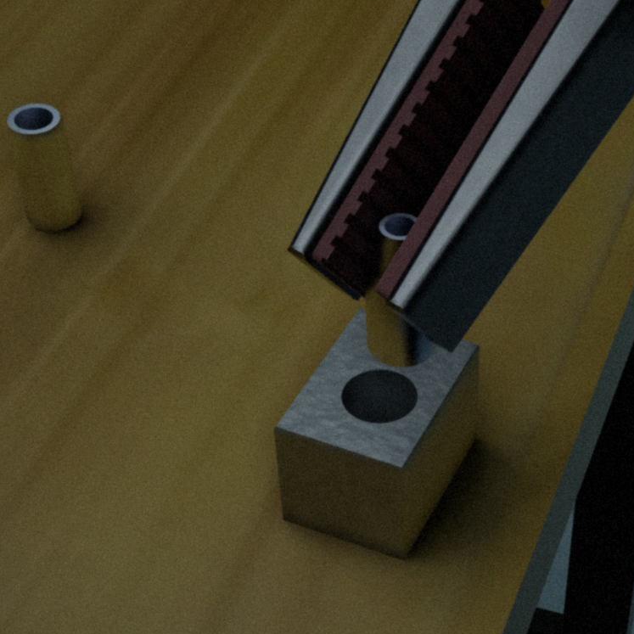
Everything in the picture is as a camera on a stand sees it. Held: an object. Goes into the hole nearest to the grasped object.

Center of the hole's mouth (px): (379, 396)
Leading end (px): (401, 344)
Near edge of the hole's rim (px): (380, 423)
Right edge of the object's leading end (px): (436, 344)
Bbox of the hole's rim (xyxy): [341, 369, 417, 423]
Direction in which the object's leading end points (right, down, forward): [-0.05, 0.66, 0.75]
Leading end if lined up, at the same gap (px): (377, 323)
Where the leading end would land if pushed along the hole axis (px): (403, 417)
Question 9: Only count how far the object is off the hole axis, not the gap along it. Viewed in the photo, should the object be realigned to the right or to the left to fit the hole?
Left
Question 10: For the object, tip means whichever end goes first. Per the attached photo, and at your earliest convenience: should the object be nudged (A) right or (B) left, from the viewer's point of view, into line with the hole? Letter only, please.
B
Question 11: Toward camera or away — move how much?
5.4 mm away from the camera.
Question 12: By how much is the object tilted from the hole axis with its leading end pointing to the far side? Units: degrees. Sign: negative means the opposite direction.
-1
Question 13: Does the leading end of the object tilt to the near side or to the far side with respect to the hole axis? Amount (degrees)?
Near side, 1 deg
